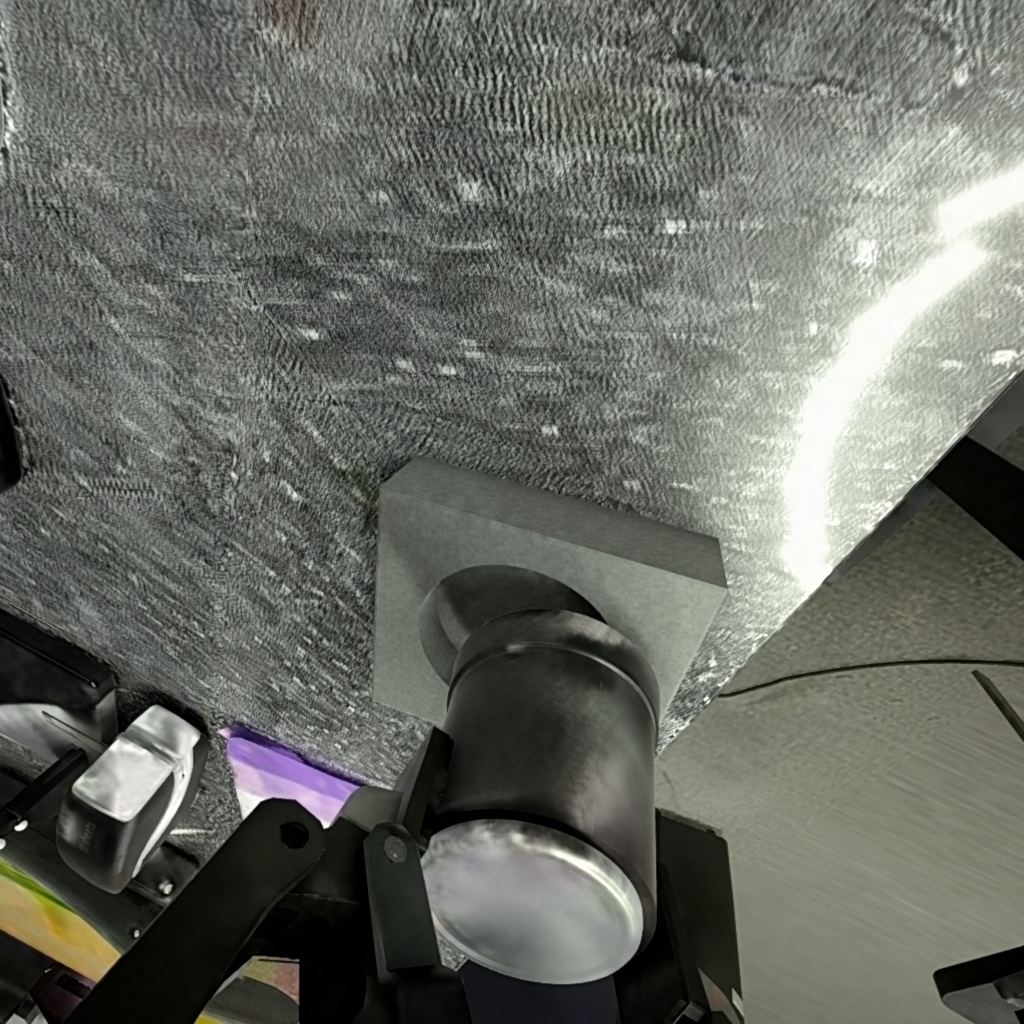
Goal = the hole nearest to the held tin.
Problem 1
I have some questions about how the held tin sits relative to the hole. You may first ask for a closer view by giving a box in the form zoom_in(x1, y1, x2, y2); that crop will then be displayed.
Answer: zoom_in(330, 464, 890, 1024)
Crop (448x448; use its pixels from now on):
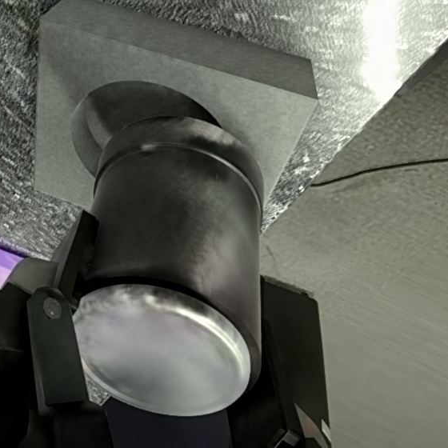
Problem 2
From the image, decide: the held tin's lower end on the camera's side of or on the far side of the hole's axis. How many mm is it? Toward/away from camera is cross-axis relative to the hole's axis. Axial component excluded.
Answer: far side, 3.7 mm
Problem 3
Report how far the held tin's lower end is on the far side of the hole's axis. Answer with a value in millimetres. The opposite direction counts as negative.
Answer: 3.7
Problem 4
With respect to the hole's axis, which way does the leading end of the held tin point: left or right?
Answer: left
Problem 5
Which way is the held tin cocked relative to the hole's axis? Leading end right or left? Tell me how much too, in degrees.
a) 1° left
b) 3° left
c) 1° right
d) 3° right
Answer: b
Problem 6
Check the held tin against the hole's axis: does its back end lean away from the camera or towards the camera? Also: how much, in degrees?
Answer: towards, 6°
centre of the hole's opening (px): x=147, y=149
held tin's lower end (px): x=178, y=183
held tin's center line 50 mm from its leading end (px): x=162, y=288
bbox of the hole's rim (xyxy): [71, 81, 231, 208]
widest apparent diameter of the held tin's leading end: 167 px
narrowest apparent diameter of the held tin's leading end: 126 px
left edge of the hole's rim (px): x=71, y=123
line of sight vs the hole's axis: 46°
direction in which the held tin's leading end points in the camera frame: [0.19, -0.38, 0.90]
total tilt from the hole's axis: 7°
